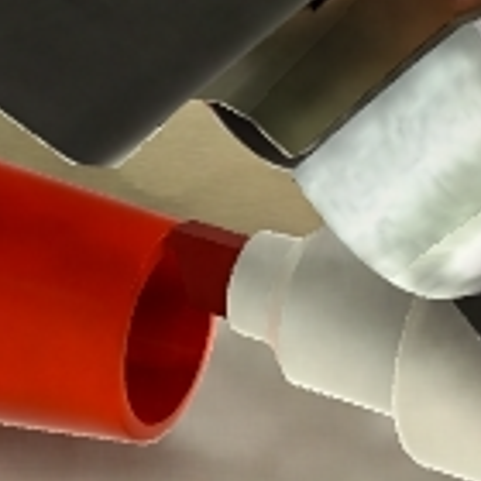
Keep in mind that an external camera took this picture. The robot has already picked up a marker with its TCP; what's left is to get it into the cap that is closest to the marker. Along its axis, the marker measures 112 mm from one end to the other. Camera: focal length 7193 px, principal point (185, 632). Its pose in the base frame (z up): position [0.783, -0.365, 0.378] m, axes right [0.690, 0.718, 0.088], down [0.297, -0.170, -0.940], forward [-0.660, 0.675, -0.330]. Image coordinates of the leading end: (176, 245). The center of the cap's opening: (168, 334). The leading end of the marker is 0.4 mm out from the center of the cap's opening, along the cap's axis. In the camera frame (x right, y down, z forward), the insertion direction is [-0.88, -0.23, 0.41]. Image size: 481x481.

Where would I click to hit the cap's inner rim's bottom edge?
(147, 424)
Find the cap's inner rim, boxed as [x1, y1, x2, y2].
[124, 244, 211, 423]
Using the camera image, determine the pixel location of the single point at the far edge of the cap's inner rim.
(206, 343)
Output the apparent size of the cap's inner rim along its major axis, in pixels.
183
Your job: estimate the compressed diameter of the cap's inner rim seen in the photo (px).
77
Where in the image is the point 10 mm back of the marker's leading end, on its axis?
(312, 285)
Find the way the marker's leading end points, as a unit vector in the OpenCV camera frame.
[-0.88, -0.28, 0.40]
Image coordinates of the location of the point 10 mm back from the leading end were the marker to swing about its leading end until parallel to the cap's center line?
(313, 277)
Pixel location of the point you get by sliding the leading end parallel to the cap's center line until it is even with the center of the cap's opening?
(171, 244)
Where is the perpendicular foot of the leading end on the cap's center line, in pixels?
(173, 335)
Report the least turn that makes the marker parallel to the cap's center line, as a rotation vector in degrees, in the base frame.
[1, -3, 0]
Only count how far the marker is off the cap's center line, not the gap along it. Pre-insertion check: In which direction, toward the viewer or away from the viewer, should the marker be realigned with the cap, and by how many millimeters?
Away from the viewer, 2.7 mm
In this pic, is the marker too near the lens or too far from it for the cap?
Too near
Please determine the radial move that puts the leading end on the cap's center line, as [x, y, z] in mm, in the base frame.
[-0.2, 0.7, -6.3]
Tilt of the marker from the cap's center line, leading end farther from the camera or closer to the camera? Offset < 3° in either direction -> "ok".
ok
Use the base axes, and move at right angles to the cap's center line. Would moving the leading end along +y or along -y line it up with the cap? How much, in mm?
0.7 mm +y
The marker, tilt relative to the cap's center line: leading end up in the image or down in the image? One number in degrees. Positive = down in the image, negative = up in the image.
-3
